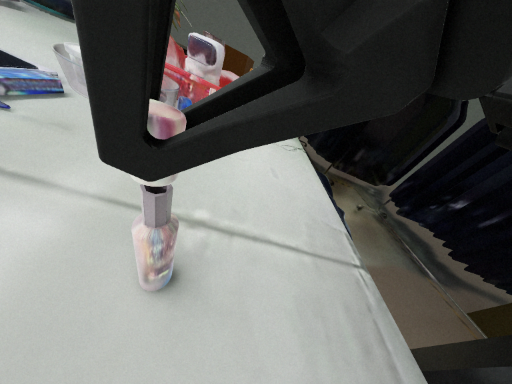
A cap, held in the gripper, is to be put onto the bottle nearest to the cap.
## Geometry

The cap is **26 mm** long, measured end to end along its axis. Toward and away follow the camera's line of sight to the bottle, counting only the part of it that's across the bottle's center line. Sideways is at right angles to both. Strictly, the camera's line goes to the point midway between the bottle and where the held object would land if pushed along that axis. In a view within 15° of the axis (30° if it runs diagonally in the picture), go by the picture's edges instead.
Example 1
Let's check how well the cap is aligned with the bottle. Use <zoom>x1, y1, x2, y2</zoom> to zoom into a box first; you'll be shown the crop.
<zoom>90, 80, 250, 240</zoom>
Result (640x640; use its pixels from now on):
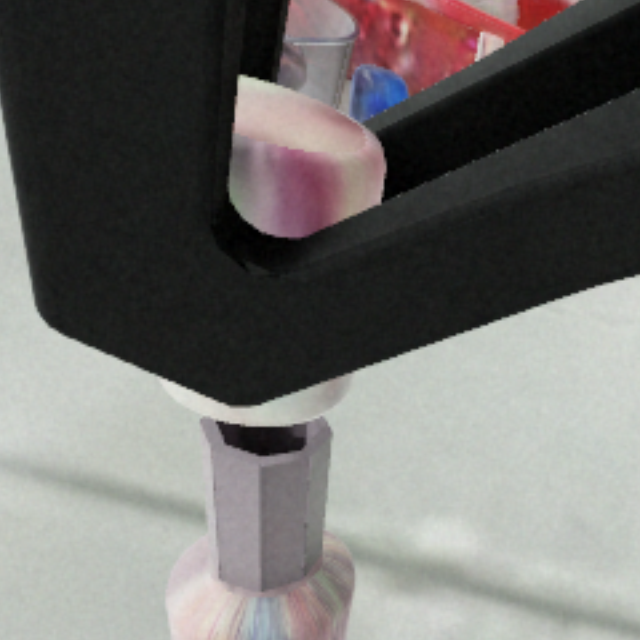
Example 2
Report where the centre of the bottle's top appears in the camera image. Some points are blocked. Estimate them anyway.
[269, 426]
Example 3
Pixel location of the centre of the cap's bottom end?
[260, 376]
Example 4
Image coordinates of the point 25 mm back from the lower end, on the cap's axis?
[270, 123]
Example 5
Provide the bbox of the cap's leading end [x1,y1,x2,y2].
[152, 328, 352, 431]
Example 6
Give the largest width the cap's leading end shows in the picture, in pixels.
200 px
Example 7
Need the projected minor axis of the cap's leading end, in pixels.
102 px
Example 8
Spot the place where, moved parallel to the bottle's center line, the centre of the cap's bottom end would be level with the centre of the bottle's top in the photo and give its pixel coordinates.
[260, 444]
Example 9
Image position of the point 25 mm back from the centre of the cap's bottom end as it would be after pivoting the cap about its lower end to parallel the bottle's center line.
[259, 121]
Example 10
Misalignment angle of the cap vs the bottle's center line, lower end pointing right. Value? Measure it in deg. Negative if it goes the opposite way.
-2
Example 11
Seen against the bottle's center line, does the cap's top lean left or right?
Right
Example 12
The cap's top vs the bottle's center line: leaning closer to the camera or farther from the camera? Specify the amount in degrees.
0°
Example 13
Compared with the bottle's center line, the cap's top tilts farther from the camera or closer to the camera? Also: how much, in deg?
0°
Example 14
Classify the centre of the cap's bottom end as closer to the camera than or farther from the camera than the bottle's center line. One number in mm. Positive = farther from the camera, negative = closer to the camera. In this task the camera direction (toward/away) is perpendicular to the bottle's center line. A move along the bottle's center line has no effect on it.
-3
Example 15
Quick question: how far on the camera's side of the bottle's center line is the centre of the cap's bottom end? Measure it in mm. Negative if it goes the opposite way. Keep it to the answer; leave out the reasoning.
3
